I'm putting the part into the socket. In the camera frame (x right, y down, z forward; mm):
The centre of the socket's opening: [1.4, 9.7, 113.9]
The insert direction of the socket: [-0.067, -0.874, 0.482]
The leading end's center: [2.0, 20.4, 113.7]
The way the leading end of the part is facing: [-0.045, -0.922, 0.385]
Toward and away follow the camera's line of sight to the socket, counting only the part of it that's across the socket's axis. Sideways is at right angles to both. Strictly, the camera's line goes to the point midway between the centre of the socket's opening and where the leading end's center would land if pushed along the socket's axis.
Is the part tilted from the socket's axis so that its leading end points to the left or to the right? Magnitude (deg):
right, 1 degree

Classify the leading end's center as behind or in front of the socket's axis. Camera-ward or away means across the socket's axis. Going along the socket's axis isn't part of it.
behind

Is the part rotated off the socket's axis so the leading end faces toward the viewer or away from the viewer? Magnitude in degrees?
toward, 6 degrees
